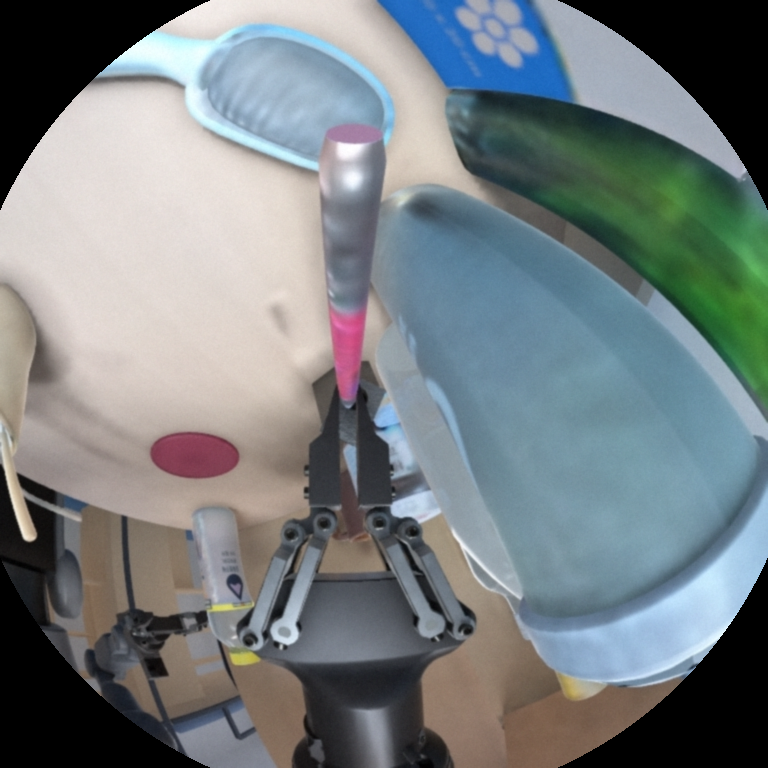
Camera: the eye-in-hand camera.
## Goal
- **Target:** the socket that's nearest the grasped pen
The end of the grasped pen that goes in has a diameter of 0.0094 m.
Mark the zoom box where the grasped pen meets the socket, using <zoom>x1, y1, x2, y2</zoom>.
<zoom>270, 360, 370, 460</zoom>
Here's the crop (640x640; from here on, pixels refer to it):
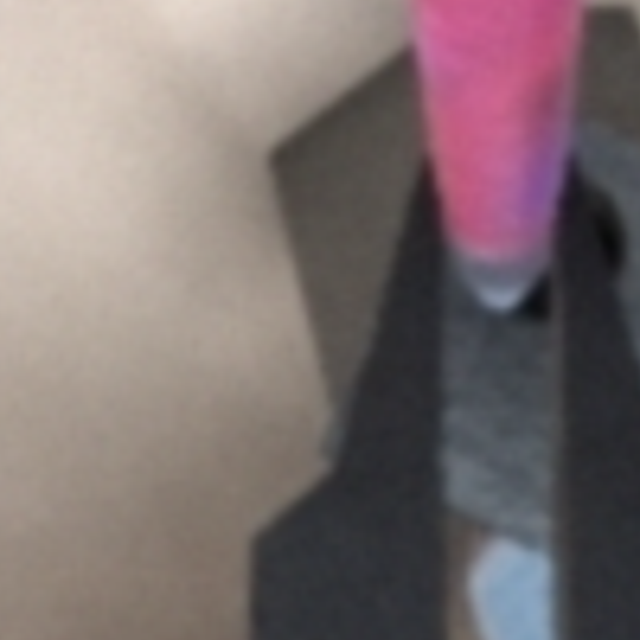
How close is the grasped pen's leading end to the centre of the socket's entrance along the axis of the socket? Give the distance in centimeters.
Unclear when looking along the axis: about 0.00 to 1.60 cm. A side view would settle it.
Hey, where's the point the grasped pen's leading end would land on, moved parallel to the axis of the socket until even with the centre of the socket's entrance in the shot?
(501, 287)
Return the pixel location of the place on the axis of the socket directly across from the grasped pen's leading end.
(551, 242)
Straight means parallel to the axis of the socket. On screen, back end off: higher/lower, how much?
Higher, 9°
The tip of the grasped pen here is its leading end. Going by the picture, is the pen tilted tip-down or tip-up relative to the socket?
tip-down
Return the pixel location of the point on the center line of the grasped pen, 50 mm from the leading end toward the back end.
(499, 115)
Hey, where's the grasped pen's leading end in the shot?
(501, 285)
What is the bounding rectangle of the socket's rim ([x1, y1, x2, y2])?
[475, 169, 627, 320]
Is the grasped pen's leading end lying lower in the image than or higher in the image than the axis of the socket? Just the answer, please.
Lower
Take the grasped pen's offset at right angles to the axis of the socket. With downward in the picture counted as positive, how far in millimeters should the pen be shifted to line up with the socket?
-4.2 mm
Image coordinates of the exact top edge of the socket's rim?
(552, 168)
